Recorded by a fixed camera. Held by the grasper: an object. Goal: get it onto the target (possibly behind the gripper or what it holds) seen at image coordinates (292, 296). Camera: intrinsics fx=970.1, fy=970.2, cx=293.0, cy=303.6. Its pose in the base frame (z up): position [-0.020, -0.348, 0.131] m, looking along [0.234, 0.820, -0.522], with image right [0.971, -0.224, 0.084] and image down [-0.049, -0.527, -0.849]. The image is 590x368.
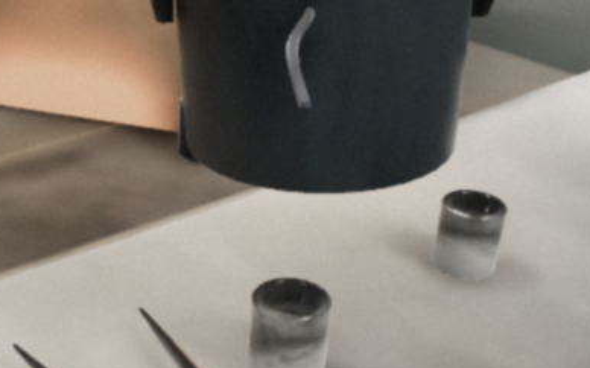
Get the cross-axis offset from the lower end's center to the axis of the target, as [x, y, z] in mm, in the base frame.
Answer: [-1.1, 5.3, 0.0]
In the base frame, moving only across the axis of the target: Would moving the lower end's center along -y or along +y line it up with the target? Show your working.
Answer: Move right ≈ -2.5 mm, along [0.96, -0.28, 0.00]
Move farther from the camera ≈ 4.8 mm, along [0.28, 0.96, 0.00]
y: -2.5 × -0.28 + 4.8 × 0.96 = 5.3 mm
Answer: +y
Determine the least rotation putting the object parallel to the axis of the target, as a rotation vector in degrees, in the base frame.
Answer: [1, 4, 0]
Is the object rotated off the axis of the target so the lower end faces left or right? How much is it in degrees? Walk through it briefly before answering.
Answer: Lower end at (320, 136)
20 mm back along its center line: (322, 34)
If it were straight, that would be at (331, 34)
The difference has a component of 8.4 px left
At about 5.43 px/mm, that's 8.4 / 5.43 = 1.5 mm
Its upper end leans asin(1.5 / 20) = 4° that way, so its lower end points right
Answer: right, 4°
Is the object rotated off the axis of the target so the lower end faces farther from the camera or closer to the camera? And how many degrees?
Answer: farther, 1°
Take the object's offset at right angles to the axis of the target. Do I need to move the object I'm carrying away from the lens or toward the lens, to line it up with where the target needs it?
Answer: I need to move it away from the lens.
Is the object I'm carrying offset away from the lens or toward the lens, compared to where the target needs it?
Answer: It's offset toward the lens.
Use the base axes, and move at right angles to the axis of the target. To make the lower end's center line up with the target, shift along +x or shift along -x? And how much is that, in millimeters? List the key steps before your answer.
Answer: Move right ≈ -2.5 mm, along [0.96, -0.28, 0.00]
Move farther from the camera ≈ 4.8 mm, along [0.28, 0.96, 0.00]
x: -2.5 × 0.96 + 4.8 × 0.28 = -1.1 mm
Answer: -x, 1.1 mm
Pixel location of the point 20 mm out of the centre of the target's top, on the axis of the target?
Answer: (300, 215)
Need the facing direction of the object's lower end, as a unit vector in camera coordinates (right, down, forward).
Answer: [-0.01, 0.85, 0.53]
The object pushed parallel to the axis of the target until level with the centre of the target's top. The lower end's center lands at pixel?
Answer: (302, 309)
